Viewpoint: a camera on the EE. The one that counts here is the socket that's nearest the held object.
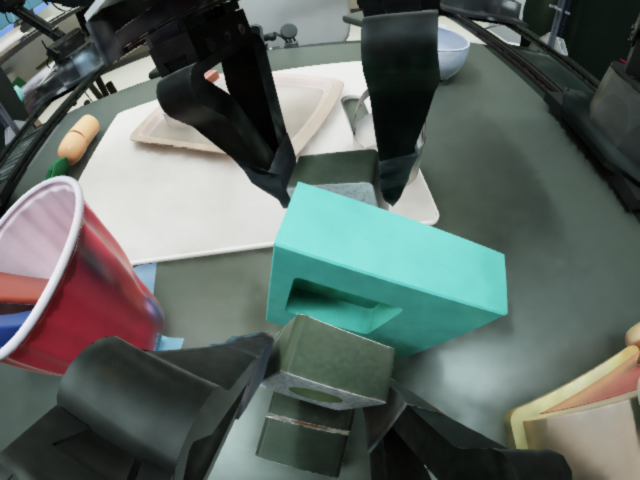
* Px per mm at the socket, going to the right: 2.5
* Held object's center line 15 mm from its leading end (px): (319, 379)

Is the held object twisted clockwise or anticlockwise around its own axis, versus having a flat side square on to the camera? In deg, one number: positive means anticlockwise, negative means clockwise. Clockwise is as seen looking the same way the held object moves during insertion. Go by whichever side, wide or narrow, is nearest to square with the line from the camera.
-20
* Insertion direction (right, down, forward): [0.24, -0.82, 0.53]
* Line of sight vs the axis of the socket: 70°
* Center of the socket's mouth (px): (337, 311)
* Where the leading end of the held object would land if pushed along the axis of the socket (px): (336, 310)
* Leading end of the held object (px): (328, 342)

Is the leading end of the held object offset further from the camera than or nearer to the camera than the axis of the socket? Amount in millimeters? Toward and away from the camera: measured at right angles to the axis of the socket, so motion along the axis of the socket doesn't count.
0.0 mm

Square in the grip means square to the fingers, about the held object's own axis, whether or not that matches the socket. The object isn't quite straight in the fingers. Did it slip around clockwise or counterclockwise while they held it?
It slipped around clockwise, 8 degrees.

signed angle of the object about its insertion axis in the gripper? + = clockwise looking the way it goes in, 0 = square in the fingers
+8°

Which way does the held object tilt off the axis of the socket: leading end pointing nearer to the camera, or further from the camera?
Further

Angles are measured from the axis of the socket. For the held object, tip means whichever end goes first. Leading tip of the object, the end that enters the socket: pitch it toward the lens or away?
Toward the lens
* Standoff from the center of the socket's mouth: 13.3 mm
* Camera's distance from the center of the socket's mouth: 12.1 cm

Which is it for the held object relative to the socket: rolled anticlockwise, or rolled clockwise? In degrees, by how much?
10° clockwise

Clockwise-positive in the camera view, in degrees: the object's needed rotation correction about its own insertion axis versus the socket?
-10°
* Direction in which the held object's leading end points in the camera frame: [0.23, -0.74, 0.63]
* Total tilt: 7°
